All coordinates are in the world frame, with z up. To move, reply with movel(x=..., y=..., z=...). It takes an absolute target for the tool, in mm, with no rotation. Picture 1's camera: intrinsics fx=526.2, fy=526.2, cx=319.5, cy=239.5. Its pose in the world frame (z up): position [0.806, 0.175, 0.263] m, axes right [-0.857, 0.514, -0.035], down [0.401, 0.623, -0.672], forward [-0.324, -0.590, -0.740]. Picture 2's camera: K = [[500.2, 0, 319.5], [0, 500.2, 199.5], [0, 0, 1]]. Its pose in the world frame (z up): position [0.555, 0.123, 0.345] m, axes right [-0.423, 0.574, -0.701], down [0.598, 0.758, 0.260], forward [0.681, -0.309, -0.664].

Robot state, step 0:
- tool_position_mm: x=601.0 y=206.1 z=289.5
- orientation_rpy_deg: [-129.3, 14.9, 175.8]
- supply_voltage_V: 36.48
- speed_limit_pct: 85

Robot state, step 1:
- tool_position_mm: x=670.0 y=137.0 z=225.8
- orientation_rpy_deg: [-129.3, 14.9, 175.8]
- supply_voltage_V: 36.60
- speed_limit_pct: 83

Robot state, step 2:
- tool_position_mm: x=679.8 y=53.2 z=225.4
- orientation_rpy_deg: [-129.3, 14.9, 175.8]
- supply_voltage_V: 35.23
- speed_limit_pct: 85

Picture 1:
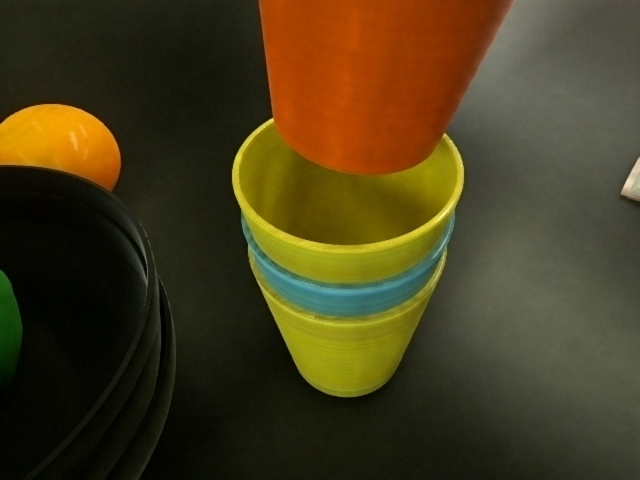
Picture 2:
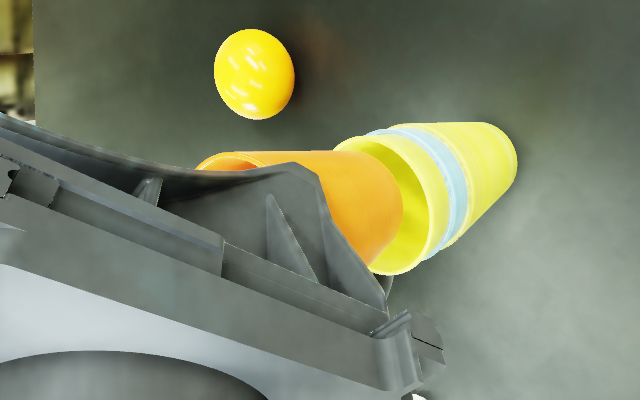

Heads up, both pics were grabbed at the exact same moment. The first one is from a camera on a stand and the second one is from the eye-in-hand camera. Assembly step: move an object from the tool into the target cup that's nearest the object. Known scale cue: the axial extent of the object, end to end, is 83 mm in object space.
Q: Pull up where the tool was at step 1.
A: x=670.0 y=137.0 z=225.8
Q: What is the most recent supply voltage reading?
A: 35.23 V
